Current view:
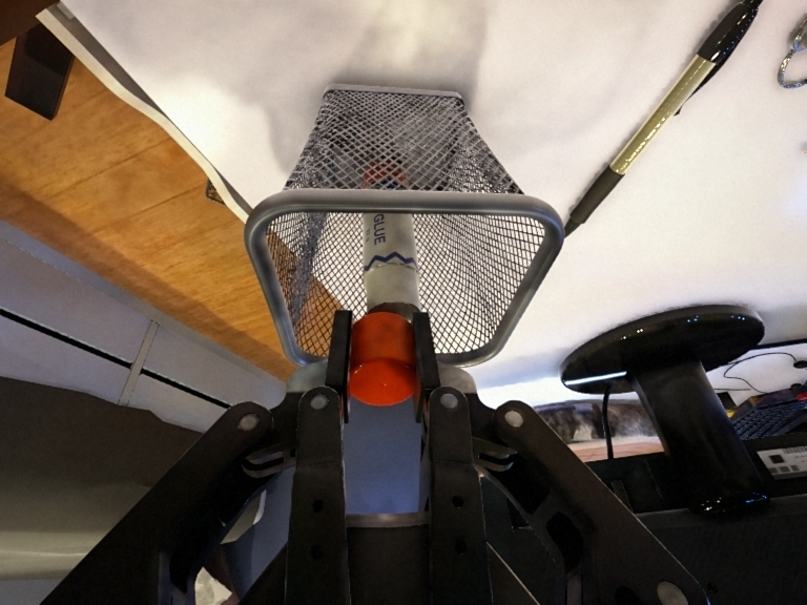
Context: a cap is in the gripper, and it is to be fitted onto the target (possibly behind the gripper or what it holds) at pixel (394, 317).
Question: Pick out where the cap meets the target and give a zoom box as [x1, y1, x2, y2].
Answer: [300, 260, 450, 410]
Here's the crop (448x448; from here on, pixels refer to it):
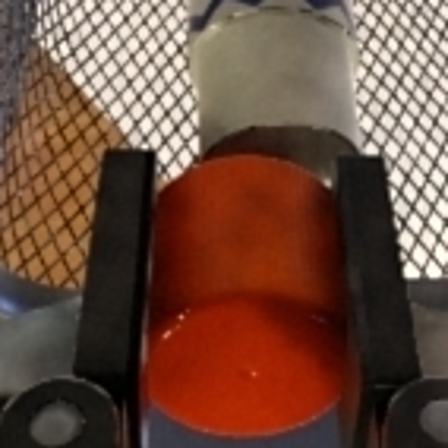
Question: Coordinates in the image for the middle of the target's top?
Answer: [281, 171]
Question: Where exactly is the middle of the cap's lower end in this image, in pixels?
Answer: [245, 230]
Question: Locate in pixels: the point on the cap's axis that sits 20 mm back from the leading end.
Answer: [247, 343]
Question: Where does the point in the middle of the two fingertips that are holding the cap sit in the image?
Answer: [245, 204]
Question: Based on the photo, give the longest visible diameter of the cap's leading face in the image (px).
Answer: 198 px
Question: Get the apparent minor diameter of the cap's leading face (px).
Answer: 144 px
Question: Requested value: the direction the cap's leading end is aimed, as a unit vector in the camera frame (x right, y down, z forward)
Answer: [-0.06, -0.62, 0.78]
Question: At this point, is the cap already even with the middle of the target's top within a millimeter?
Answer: No
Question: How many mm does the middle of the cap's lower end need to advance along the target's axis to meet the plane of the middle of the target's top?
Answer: 9.6 mm
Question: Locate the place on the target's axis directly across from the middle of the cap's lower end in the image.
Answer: [284, 228]
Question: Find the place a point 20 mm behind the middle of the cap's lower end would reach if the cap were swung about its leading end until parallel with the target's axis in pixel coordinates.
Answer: [250, 366]
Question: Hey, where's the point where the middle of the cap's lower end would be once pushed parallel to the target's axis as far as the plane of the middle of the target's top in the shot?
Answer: [242, 172]
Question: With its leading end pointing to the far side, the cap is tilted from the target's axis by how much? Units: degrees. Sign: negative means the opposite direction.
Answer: 15
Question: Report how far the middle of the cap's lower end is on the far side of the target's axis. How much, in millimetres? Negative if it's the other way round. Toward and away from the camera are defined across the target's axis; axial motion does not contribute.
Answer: -0.2
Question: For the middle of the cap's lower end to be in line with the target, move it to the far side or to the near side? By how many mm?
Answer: Far side, 0.2 mm
